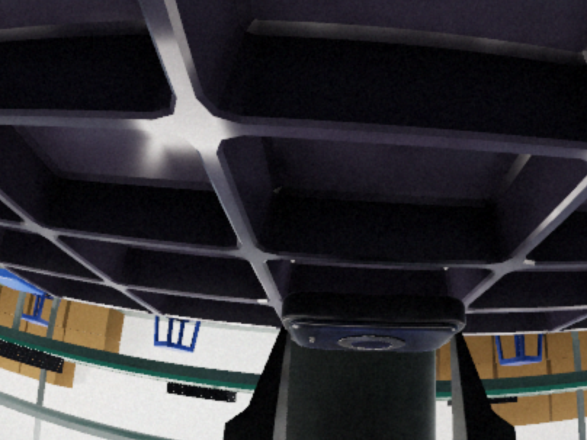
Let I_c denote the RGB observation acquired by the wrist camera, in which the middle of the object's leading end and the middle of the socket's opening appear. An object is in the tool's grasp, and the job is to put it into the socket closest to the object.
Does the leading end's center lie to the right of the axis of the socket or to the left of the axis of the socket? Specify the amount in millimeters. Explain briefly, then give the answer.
Leading end at [371, 310], socket at [374, 291]
Gap along the axis ≈ 9.5 mm
Pushed straight in, it lands at [372, 281]
Its miss has a component of 2.1 px to the left
Scale that way ≈ 3.11 px/mm
Offset = 2.1 / 3.11 = 0.7 mm
So: Left, 0.7 mm
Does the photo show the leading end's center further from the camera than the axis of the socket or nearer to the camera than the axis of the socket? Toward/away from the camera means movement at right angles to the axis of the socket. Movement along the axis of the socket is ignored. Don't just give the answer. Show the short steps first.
Leading end at [371, 310], socket at [374, 291]
Gap along the axis ≈ 9.5 mm
Pushed straight in, it lands at [372, 281]
Its miss has a component of 10.1 px nearer to the camera
Scale that way ≈ 0.82 px/mm
Offset = 10.1 / 0.82 = 12.3 mm
So: Nearer
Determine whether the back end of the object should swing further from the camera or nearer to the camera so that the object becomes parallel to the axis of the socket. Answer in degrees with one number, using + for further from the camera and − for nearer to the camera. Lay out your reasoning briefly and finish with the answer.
If it were straight, the object would be seen about 78° from end-on
It's seen about 74° from end-on
Its back end leans 78 - 74 = 4° nearer to the camera, so its leading end points further from the camera
So: 4
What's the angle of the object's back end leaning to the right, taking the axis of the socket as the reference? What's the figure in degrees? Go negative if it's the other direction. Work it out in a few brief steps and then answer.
Leading end at [371, 310]
10 mm back along its center line: [371, 342]
If it were straight, that would be at [371, 343]
The difference has a component of 0.2 px to the right
At about 3.39 px/mm, that's 0.2 / 3.39 = 0.1 mm
Its back end leans asin(0.1 / 10) = 1° that way, so its leading end points to the left
So: 1
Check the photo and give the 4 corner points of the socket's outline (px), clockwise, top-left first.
[260, 257], [500, 268], [452, 311], [281, 304]
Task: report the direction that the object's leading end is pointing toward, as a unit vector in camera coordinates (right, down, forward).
[0.00, -0.84, 0.55]
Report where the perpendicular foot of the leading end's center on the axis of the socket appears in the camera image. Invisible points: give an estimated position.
[373, 318]
